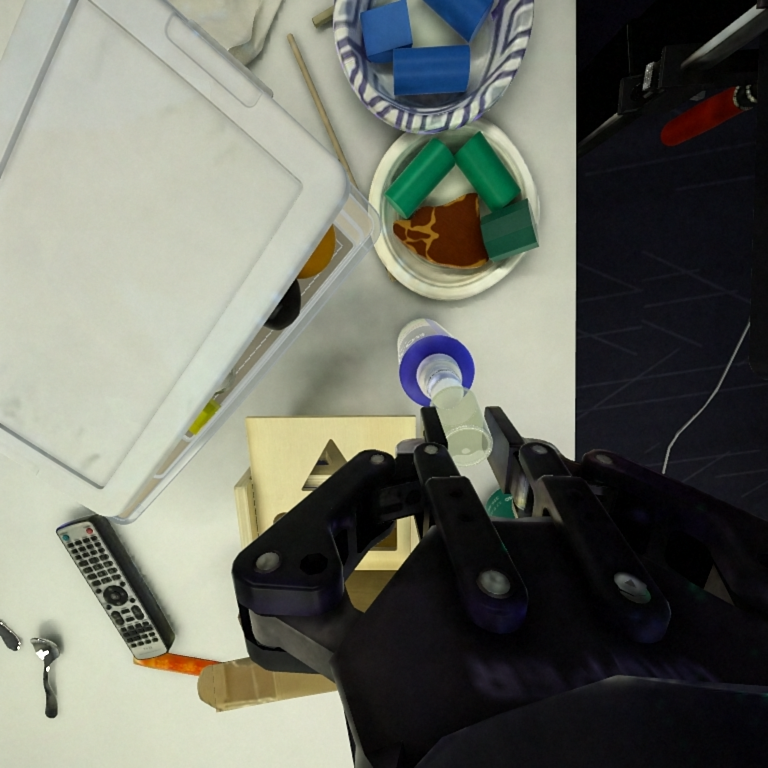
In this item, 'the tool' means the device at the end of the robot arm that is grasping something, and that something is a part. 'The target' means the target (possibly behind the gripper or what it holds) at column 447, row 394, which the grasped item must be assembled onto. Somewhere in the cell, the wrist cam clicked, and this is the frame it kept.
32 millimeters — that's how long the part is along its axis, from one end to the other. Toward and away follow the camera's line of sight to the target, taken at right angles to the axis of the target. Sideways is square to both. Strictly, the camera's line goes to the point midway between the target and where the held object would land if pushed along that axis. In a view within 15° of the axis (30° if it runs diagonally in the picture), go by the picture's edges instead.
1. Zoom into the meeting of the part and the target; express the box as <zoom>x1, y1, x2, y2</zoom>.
<zoom>400, 350, 530, 480</zoom>
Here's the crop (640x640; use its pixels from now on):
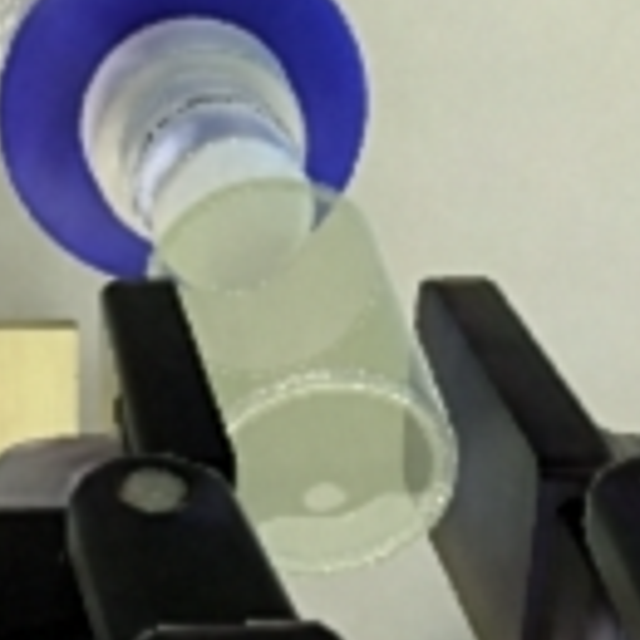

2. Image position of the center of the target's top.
(233, 217)

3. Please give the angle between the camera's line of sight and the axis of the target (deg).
19 degrees

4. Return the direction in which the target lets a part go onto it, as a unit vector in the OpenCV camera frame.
[0.02, -0.26, 0.96]

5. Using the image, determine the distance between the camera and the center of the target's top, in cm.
19.9 cm

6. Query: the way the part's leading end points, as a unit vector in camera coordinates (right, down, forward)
[0.00, -0.48, 0.88]

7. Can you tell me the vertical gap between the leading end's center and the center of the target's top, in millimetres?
15.4 mm

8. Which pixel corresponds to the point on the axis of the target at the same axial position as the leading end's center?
(256, 261)

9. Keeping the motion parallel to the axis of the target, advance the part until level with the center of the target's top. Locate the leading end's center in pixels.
(241, 234)

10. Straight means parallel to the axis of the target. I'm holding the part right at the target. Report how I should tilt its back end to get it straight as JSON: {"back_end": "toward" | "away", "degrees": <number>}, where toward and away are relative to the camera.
{"back_end": "toward", "degrees": 12}

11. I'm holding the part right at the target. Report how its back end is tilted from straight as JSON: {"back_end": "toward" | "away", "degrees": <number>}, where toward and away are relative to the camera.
{"back_end": "away", "degrees": 12}

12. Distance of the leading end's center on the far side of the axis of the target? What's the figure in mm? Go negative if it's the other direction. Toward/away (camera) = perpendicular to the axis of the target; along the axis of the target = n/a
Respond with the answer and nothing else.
2.2

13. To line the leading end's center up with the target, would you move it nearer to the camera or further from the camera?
nearer
